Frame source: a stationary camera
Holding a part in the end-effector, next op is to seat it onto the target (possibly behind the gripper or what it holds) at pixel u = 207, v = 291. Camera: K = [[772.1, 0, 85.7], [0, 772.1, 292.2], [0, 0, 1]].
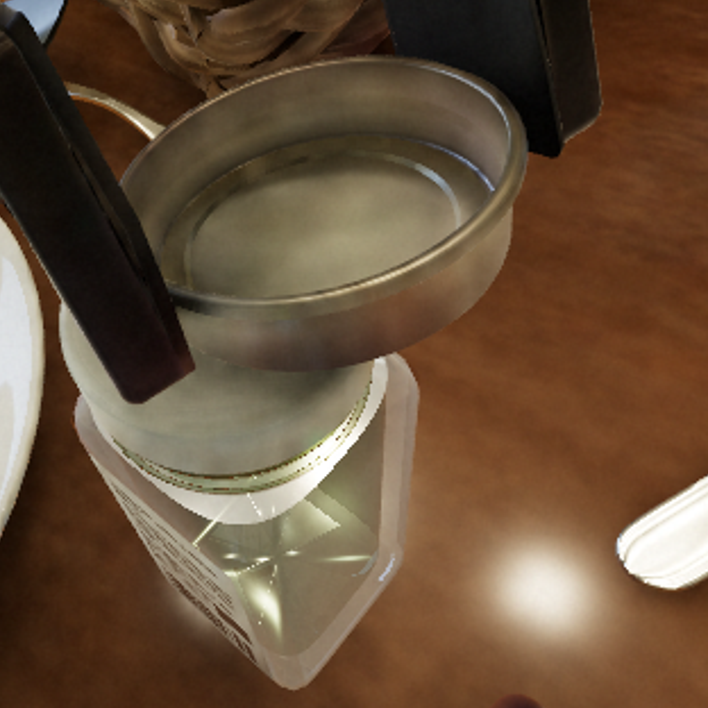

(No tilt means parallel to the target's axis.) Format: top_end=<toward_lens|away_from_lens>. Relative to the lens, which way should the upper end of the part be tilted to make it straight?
top_end=toward_lens

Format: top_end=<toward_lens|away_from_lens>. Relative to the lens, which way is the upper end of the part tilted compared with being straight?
top_end=away_from_lens

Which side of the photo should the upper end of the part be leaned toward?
The right.

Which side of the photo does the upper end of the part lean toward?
The left.

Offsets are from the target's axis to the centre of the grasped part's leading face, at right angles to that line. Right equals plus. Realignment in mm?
-13.7 mm

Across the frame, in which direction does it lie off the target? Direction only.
right

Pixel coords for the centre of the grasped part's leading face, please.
[315, 241]

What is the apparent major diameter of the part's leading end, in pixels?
366 px

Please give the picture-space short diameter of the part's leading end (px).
227 px

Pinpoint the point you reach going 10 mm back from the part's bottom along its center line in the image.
[298, 173]

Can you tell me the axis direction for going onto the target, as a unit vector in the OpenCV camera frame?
[0.28, 0.60, 0.75]

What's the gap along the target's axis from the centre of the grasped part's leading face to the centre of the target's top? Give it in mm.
5.8 mm

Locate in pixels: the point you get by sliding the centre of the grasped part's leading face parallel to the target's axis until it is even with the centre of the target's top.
[317, 271]

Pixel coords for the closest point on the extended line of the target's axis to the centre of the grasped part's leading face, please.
[199, 262]
